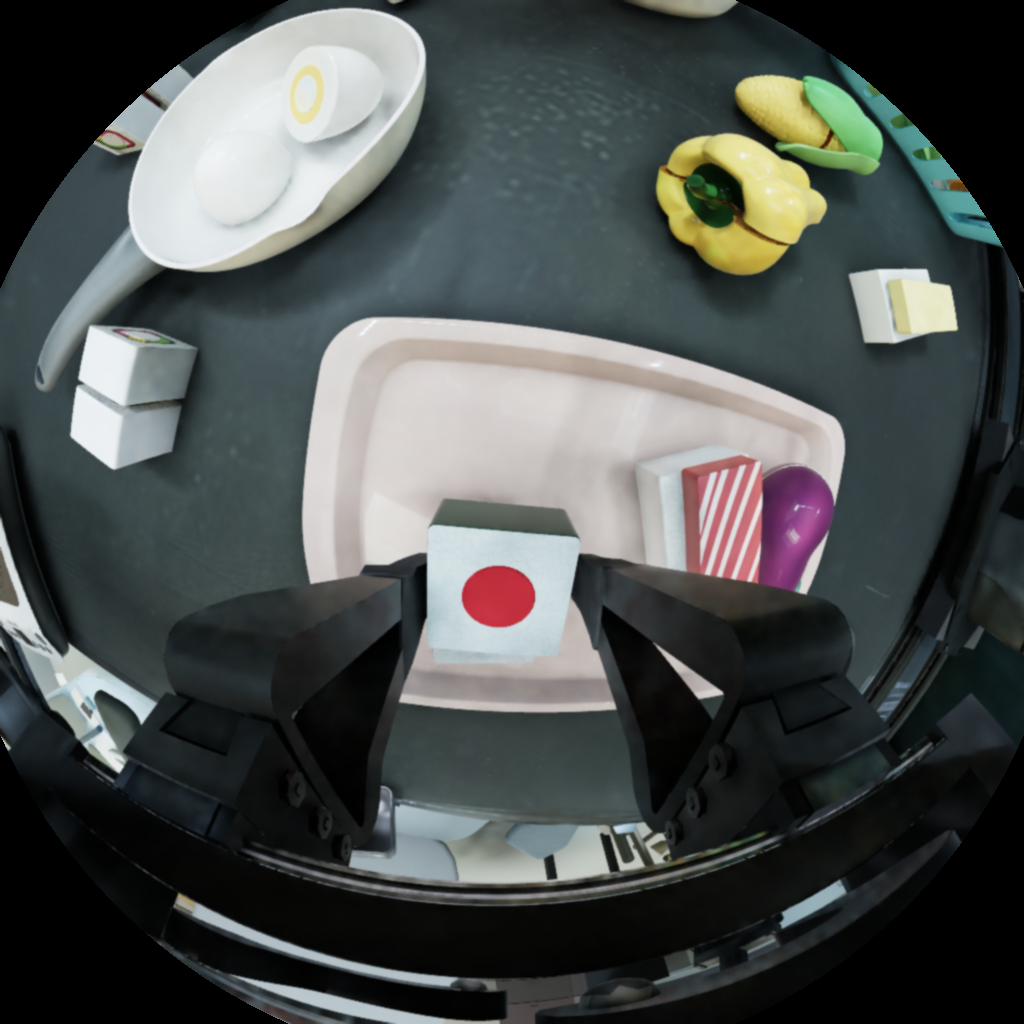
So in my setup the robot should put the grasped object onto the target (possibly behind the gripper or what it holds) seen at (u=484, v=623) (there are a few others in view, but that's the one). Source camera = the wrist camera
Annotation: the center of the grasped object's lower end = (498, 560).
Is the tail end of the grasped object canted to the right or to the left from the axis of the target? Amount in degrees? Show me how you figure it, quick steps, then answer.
Leading end at (498, 560)
20 mm back along its center line: (498, 595)
If it were straight, that would be at (502, 594)
The difference has a component of 4.2 px to the left
At about 3.93 px/mm, that's 4.2 / 3.93 = 1.1 mm
Its tail end leans asin(1.1 / 20) = 3° that way, so its leading end points to the right
Answer: 3 deg left

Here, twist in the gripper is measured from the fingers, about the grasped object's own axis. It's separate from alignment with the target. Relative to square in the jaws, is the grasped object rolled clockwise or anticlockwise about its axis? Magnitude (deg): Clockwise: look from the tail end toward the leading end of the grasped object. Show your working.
Across its leading end, its midline runs from (438, 555) to (558, 565)
Square in the fingers, that would run from (438, 560) to (559, 559)
So it's rolled about 6° clockwise
Answer: 6 deg clockwise

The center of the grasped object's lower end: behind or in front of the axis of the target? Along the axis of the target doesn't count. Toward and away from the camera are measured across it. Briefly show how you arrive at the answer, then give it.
Leading end at (498, 560), target at (484, 623)
Gap along the axis ≈ 2.8 mm
Pushed straight on, it lands at (498, 556)
Its miss has a component of 65.1 px toward the viewer
Scale that way ≈ 2.68 px/mm
Offset = 65.1 / 2.68 = 24.3 mm
Answer: in front

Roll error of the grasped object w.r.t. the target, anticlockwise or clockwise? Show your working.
Across its leading end, its midline runs from (438, 555) to (558, 565)
Matched to the target, that would run from (438, 558) to (559, 562)
So it's rolled about 4° clockwise
Answer: clockwise

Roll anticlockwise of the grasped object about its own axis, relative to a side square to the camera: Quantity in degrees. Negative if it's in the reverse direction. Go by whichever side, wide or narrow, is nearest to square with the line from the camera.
-5
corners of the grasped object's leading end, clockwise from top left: (440, 496), (568, 508), (549, 615), (437, 606)
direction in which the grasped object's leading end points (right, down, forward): [-0.03, -0.33, 0.94]
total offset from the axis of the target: 25.0 mm
